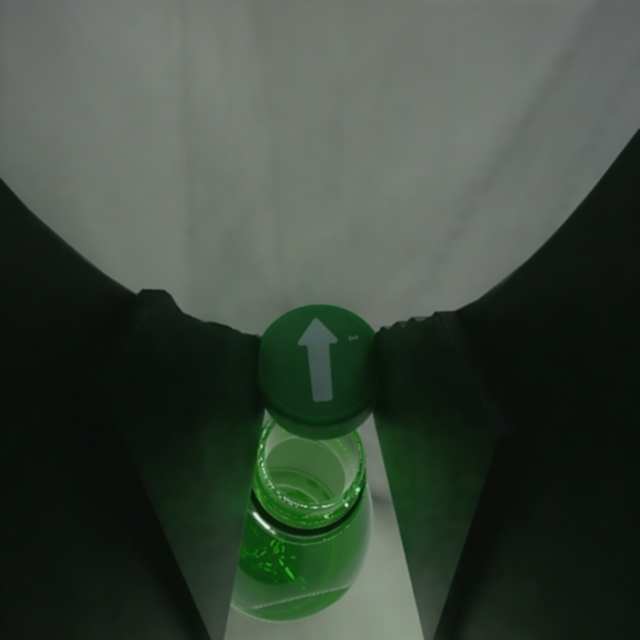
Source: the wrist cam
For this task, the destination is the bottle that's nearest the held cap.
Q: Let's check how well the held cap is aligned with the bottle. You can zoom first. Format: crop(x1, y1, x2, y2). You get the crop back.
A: crop(120, 290, 430, 600)
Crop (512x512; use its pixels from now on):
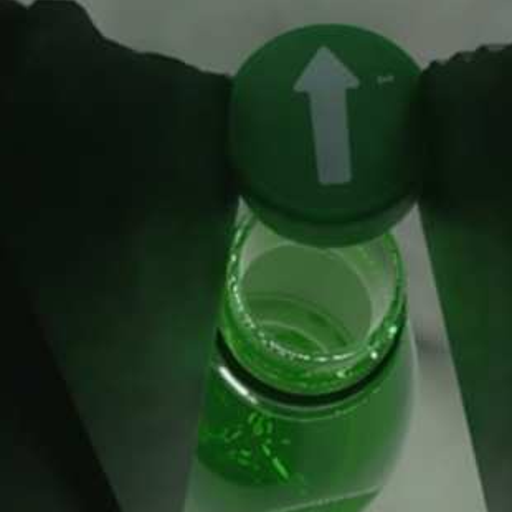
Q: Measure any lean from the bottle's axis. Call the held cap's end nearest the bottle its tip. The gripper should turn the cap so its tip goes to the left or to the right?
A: So the tip goes to the left.
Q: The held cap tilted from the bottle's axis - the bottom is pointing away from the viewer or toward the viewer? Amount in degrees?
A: Away, 10°
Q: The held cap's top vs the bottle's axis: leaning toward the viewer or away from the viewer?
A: Toward
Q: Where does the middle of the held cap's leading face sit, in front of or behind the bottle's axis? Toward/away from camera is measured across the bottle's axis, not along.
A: Behind
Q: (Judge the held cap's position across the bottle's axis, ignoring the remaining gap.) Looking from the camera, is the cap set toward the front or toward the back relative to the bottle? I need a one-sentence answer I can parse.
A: It is set toward the back.
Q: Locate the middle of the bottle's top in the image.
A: [318, 268]
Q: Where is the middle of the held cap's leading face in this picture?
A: [330, 147]
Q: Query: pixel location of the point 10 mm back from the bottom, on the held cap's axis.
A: [329, 121]
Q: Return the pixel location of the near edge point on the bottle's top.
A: [289, 360]
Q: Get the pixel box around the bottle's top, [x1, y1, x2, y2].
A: [228, 186, 405, 364]
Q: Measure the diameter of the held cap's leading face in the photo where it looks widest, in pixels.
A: 201 px
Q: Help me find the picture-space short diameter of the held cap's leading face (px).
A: 189 px
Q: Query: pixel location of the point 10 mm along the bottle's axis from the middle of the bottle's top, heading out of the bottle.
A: [328, 242]
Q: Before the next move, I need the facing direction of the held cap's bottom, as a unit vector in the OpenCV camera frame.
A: [0.01, 0.49, 0.87]
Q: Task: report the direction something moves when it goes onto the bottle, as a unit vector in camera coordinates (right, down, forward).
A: [-0.14, 0.59, 0.80]
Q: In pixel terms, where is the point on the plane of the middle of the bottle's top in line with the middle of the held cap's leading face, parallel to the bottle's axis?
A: [327, 158]
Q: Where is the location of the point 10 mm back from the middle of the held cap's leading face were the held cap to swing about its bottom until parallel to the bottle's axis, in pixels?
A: [340, 113]
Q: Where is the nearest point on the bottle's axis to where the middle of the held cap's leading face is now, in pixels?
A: [321, 259]
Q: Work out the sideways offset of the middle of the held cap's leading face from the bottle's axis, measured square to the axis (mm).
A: 17.1 mm
